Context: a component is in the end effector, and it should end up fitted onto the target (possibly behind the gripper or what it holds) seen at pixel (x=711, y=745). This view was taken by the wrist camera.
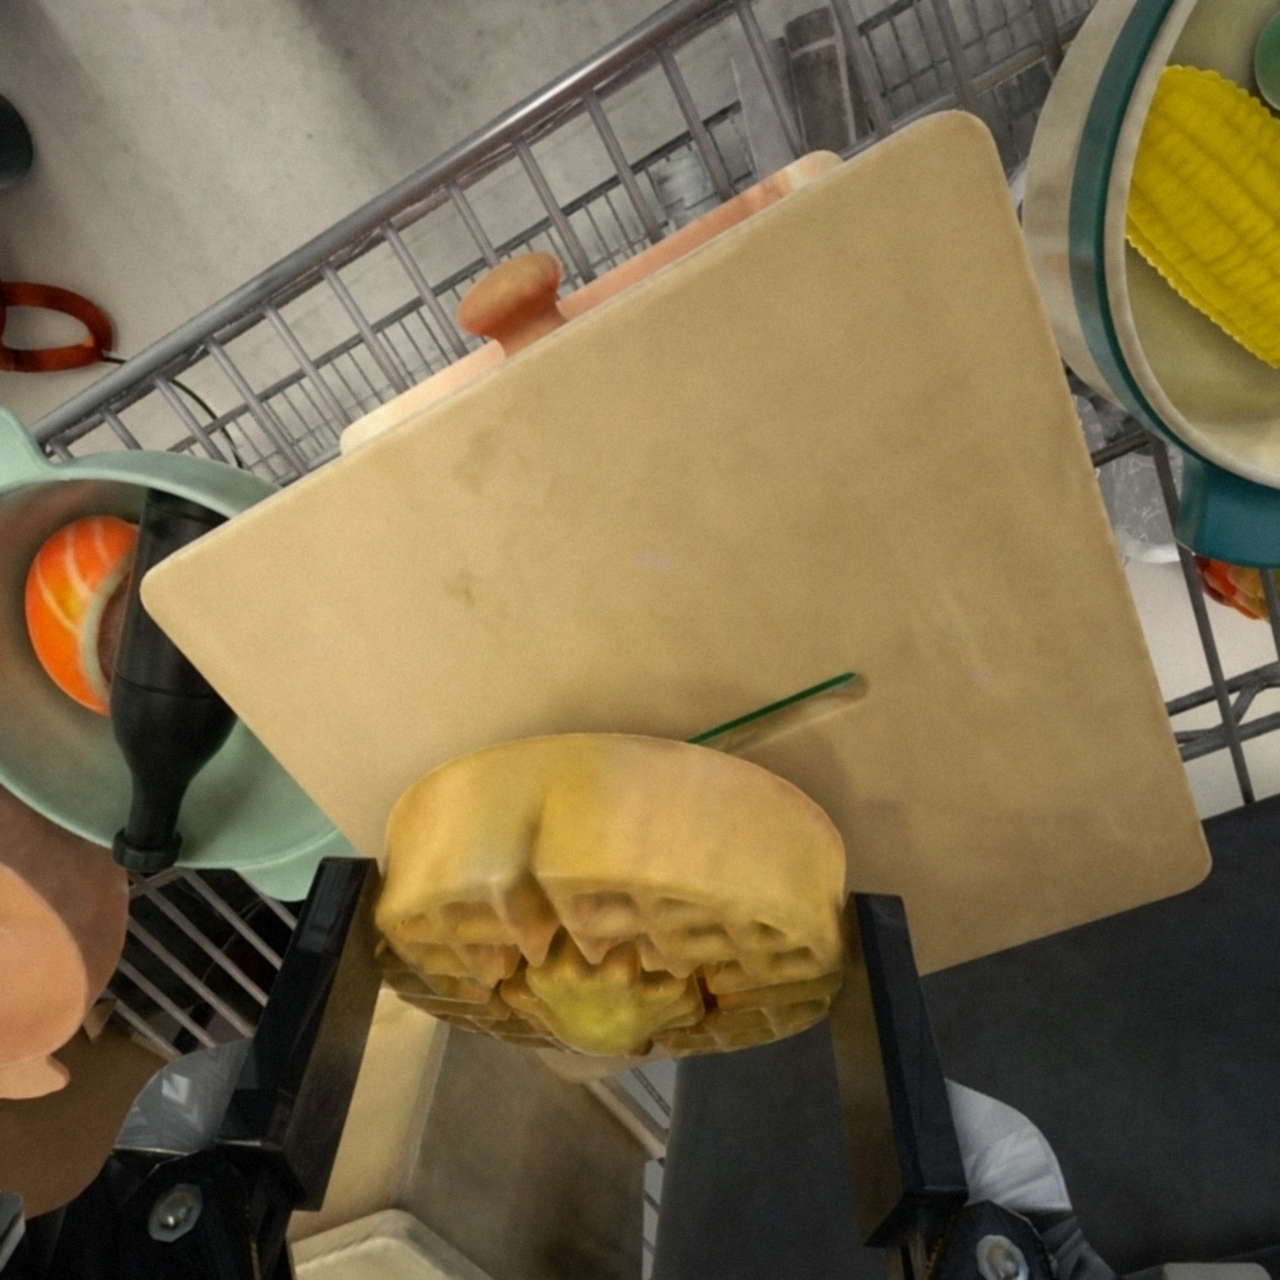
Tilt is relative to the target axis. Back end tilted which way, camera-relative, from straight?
Away from the camera.

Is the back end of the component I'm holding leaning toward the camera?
No.

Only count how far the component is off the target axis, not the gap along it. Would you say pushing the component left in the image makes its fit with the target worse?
Yes

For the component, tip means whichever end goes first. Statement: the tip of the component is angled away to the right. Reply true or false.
true

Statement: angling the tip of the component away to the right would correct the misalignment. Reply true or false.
false

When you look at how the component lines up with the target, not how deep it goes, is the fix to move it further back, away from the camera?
No
